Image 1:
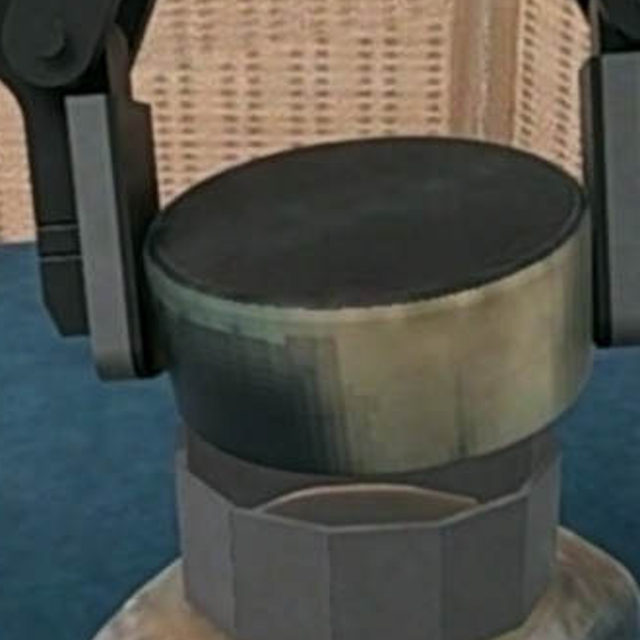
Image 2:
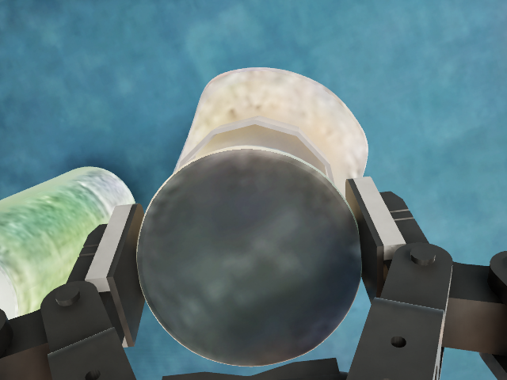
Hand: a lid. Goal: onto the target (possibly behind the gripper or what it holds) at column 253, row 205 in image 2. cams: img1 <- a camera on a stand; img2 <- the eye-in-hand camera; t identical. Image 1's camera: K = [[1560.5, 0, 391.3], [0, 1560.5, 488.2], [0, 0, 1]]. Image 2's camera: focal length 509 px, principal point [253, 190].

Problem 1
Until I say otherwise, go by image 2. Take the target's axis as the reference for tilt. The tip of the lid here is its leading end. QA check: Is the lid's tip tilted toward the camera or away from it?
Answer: The tip is tilted 6° away from the camera.

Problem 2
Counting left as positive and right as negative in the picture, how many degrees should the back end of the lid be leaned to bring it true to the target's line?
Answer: 3°

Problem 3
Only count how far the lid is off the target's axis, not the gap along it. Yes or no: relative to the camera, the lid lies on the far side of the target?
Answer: Yes

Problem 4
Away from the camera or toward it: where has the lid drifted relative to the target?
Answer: Away from it
